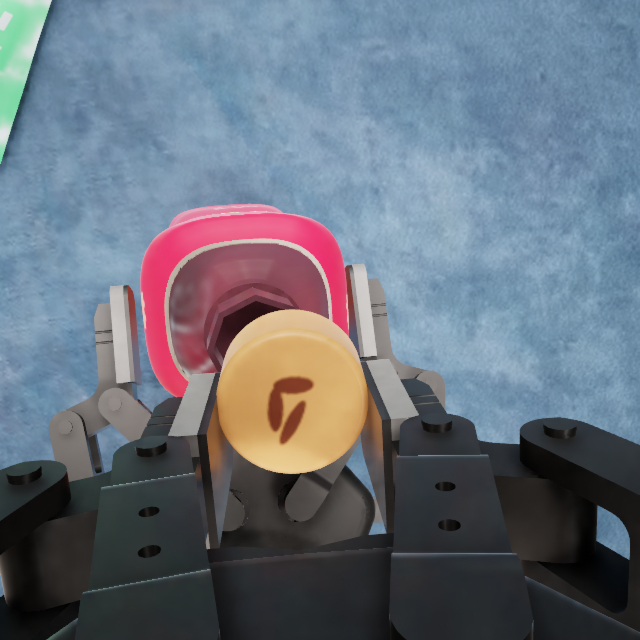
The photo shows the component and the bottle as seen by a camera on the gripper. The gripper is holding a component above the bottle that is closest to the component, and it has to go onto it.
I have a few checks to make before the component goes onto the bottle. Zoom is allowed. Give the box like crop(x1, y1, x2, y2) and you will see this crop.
crop(120, 240, 390, 510)
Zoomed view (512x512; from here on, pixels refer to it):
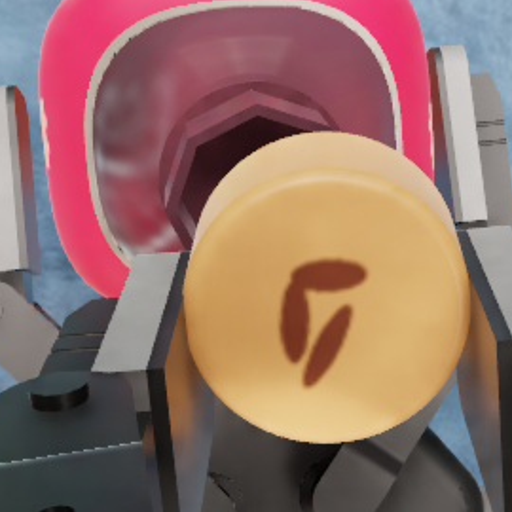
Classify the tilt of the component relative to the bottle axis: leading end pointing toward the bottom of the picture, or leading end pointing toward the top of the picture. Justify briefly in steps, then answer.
Leading end at (326, 260)
10 mm back along its center line: (326, 287)
If it were straight, that would be at (336, 283)
The difference has a component of 4.5 px toward the bottom of the picture
At about 9.01 px/mm, that's 4.5 / 9.01 = 0.5 mm
Its back end leans asin(0.5 / 10) = 3° that way, so its leading end points toward the top of the picture
Answer: up
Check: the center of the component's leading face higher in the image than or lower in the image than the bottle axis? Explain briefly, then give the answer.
Leading end at (326, 260), bottle at (264, 201)
Gap along the axis ≈ 18.8 mm
Pushed straight on, it lands at (309, 224)
Its miss has a component of 24.3 px toward the bottom of the picture
Scale that way ≈ 7.7 px/mm
Offset = 24.3 / 7.7 = 3.2 mm
Answer: lower
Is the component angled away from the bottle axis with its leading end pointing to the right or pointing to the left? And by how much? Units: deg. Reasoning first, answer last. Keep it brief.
Leading end at (326, 260)
10 mm back along its center line: (326, 287)
If it were straight, that would be at (336, 283)
The difference has a component of 9.7 px to the left
At about 9.24 px/mm, that's 9.7 / 9.24 = 1.0 mm
Its back end leans asin(1.0 / 10) = 6° that way, so its leading end points to the right
Answer: right, 6°
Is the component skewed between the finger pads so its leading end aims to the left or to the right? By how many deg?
right, 1°
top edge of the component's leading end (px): (325, 130)
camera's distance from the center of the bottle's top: 18.0 cm
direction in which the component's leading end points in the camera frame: [-0.04, -0.22, 0.98]
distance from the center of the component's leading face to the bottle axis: 6.5 mm
